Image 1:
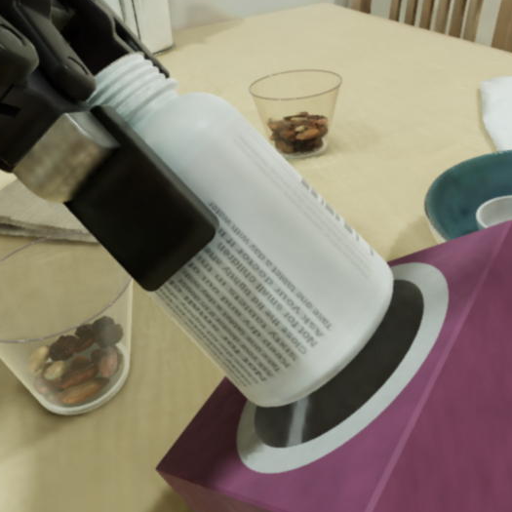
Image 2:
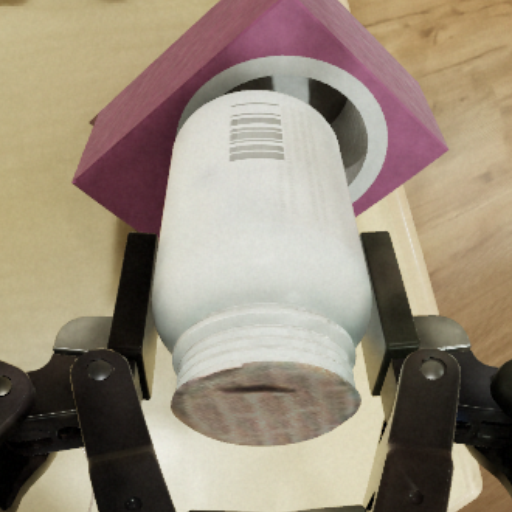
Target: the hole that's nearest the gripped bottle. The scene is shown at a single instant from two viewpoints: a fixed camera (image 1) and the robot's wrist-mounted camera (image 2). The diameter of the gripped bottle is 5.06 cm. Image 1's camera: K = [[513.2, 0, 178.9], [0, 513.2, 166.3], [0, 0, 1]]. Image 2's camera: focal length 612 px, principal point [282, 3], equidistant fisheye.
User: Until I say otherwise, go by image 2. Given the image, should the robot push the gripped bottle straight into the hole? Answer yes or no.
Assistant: No. Move the gripped bottle 8 mm right. Then push it straight in.
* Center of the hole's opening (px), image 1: [333, 356]
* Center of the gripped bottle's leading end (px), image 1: [321, 334]
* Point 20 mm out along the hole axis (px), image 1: [276, 296]
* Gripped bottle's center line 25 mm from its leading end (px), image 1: [255, 266]
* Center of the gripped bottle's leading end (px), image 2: [256, 156]
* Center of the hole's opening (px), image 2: [282, 149]
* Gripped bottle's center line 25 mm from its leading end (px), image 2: [257, 211]
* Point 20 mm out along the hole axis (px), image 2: [285, 191]
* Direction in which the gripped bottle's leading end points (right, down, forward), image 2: [-0.06, -0.39, 0.92]
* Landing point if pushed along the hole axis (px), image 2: [256, 151]
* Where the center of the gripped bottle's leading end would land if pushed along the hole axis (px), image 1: [329, 342]
